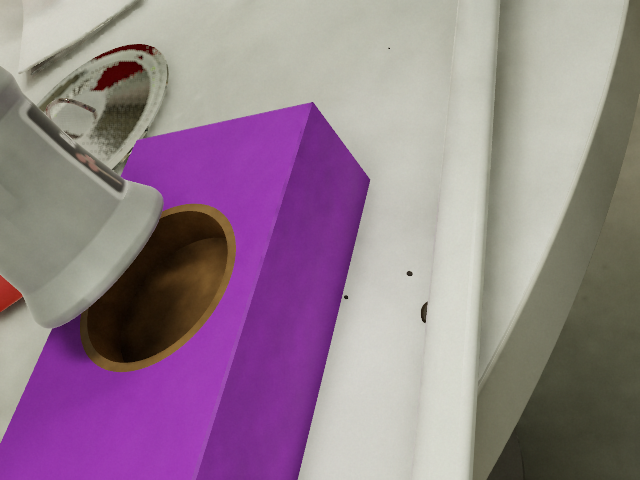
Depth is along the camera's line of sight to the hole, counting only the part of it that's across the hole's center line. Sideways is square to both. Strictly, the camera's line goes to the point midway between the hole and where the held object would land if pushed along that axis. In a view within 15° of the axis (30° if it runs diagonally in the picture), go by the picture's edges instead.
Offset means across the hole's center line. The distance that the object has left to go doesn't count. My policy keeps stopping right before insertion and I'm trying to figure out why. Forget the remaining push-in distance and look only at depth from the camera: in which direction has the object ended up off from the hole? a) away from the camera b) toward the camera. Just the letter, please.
a
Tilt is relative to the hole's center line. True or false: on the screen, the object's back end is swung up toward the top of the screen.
True
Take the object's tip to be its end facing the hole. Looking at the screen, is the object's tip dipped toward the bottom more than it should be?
Yes
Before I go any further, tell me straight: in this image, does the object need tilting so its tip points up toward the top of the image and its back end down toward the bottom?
Yes
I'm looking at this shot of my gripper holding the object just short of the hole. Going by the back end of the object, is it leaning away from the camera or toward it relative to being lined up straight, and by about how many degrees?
Away from the camera, 18.1°
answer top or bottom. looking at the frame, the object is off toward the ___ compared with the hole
bottom
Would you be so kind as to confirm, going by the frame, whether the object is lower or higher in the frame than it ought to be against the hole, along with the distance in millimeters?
Lower, 3.3 mm
